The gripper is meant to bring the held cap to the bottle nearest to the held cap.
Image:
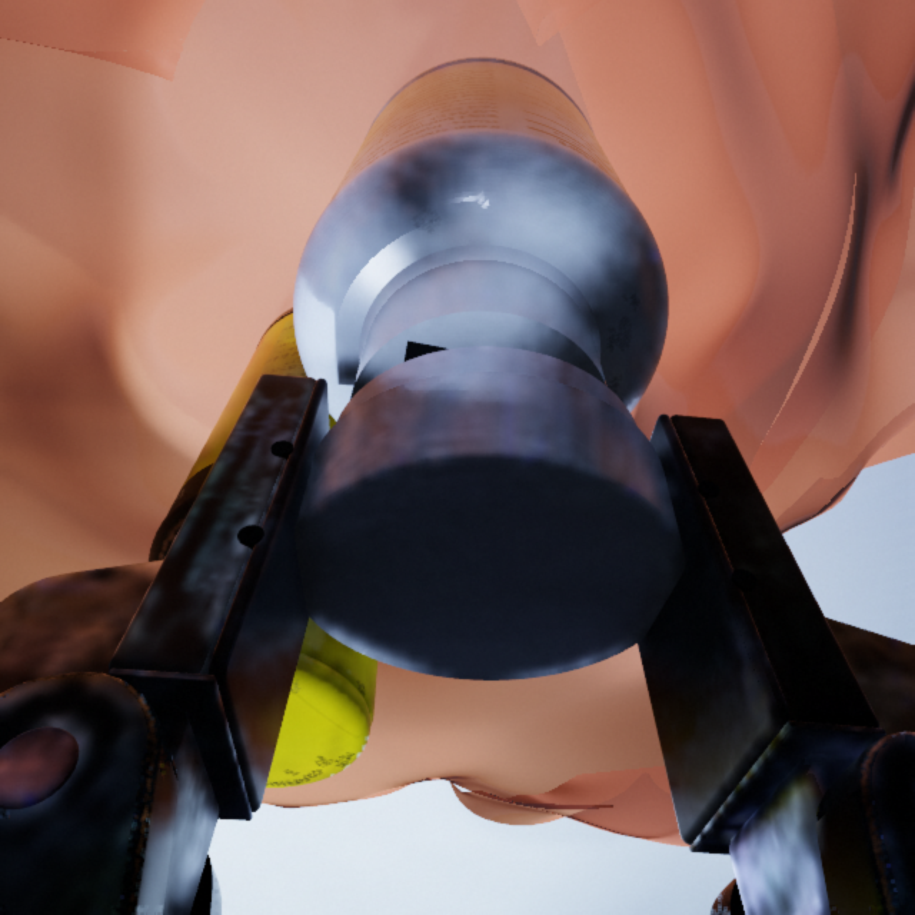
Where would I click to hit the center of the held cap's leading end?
(484, 473)
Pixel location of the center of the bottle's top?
(479, 431)
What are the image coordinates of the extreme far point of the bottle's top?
(480, 525)
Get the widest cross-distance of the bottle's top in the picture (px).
266
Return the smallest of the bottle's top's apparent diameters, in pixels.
214
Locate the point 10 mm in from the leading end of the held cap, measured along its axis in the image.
(483, 541)
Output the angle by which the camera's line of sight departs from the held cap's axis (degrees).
47
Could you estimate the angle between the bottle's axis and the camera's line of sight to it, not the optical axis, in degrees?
37
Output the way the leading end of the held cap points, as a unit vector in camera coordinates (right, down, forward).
[0.04, -0.71, 0.70]
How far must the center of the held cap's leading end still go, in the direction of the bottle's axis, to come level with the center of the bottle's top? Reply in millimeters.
5.3 mm
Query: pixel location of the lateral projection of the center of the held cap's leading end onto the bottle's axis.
(479, 458)
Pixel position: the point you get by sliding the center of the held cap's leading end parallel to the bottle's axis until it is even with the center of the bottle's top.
(484, 445)
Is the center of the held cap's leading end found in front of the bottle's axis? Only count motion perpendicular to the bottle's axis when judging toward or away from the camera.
No
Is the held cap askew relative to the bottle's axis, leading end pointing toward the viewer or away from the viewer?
Toward
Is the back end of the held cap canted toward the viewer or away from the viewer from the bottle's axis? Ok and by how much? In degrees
7° away
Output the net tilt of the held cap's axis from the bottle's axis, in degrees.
7
